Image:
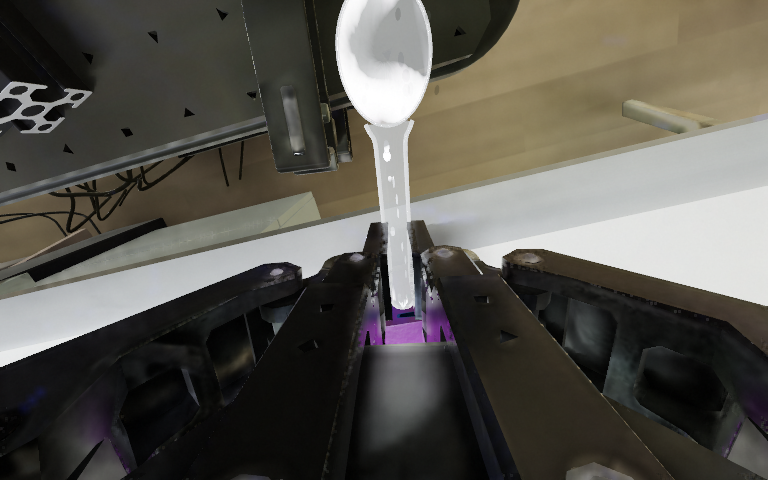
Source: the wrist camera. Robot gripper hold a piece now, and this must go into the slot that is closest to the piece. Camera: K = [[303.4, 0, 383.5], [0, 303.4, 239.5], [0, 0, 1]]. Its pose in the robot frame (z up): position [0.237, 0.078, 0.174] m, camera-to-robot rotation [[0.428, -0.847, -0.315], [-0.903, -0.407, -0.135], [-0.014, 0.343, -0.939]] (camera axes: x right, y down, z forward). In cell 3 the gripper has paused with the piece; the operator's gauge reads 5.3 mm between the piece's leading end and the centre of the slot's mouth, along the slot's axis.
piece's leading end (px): [403, 308]
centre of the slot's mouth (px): [412, 314]
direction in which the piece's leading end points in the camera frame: [0.09, 0.82, 0.56]
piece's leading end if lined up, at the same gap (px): [410, 305]
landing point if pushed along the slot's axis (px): [405, 317]
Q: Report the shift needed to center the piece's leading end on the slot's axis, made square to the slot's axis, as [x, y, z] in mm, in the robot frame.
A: [2.0, -2.7, -1.8]
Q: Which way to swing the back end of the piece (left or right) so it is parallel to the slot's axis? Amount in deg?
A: left, 5 degrees
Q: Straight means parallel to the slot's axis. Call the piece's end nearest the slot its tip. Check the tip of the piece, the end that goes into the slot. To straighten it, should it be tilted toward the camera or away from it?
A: Toward the camera
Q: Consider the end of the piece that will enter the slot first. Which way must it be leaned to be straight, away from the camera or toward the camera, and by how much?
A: Toward the camera, 15°
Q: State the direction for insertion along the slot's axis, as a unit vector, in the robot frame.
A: [-0.80, -0.59, 0.00]
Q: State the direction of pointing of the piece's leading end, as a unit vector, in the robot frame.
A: [-0.84, -0.49, -0.25]
